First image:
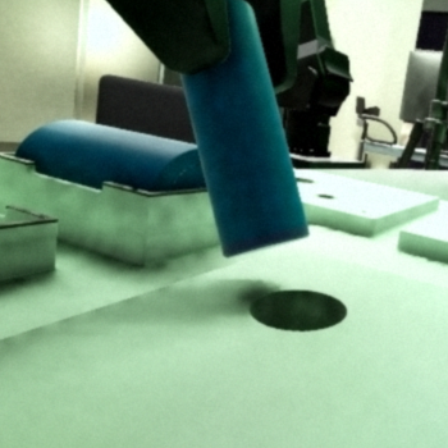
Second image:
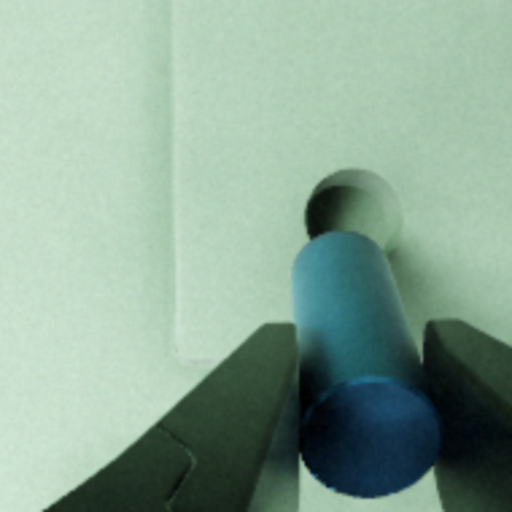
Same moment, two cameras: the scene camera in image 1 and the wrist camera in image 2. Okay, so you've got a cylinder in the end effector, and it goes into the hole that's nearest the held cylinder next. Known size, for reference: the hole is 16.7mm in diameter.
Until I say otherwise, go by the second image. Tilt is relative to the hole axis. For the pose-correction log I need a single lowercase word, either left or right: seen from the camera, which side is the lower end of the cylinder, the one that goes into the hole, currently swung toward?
right
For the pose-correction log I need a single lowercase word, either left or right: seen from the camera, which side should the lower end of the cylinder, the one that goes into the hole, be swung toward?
left
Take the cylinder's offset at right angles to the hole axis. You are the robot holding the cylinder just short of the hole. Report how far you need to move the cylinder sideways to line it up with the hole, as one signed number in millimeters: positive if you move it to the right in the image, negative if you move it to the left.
+3.6 mm
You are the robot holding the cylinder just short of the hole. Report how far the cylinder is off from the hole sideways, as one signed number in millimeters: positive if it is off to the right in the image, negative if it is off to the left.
-3.6 mm
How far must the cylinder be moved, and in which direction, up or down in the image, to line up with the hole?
11.0 mm up
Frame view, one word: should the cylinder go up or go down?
up
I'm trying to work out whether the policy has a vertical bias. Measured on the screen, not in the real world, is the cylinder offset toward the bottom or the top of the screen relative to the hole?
Bottom
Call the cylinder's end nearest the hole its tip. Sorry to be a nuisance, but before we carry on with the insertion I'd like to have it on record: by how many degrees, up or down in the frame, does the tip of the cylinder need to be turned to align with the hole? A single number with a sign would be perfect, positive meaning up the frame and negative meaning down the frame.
-27°
